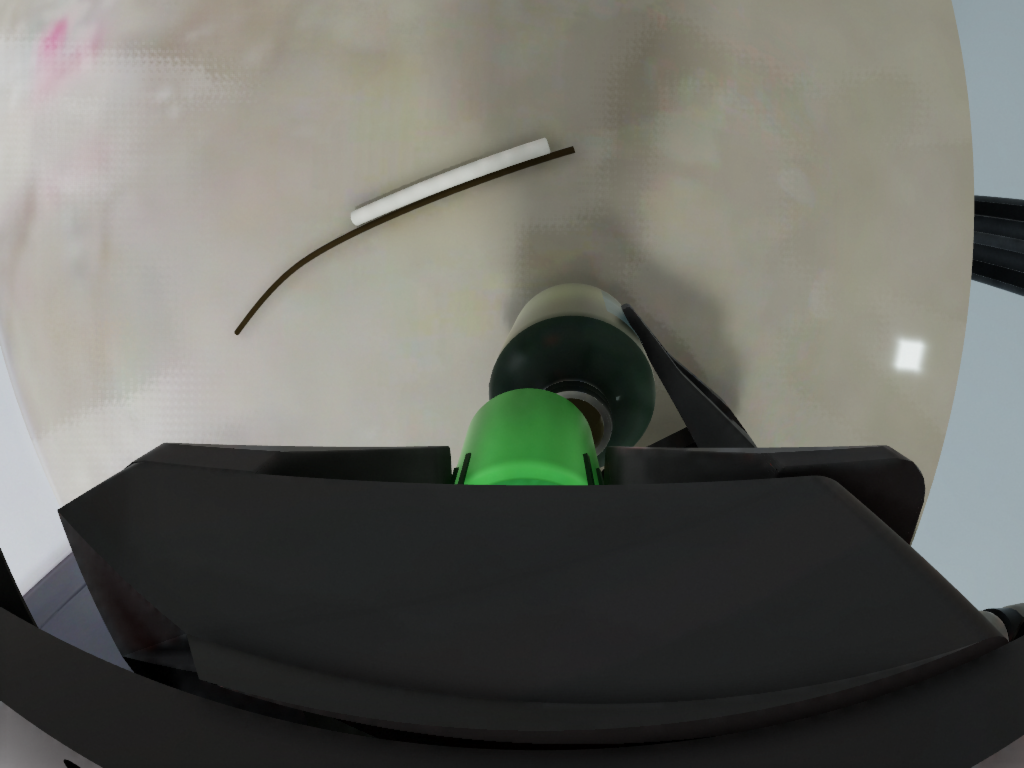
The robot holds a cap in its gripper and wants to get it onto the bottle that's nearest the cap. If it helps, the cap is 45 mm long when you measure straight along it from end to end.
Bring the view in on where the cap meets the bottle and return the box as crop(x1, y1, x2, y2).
crop(360, 310, 660, 610)
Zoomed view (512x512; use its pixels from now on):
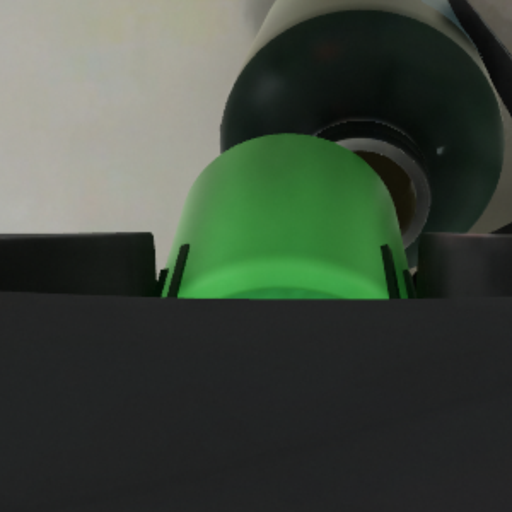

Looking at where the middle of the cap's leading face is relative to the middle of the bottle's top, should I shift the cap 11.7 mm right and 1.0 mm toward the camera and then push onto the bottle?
No. Swing the cap's rear end 5° left, pivoting on its leading end. Then make that move, and slide it straight on.

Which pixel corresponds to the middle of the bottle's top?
[359, 205]

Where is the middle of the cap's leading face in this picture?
[288, 234]

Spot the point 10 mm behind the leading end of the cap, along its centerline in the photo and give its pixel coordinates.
[287, 264]

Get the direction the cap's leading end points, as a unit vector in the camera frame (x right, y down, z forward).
[0.05, -0.34, 0.94]

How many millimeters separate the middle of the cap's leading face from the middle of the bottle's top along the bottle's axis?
12.3 mm

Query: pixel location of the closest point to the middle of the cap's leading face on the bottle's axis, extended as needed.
[358, 237]

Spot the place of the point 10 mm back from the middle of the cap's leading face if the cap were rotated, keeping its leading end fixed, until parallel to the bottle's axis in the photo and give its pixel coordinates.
[282, 264]

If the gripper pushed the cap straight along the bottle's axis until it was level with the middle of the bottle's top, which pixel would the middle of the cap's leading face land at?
[295, 203]
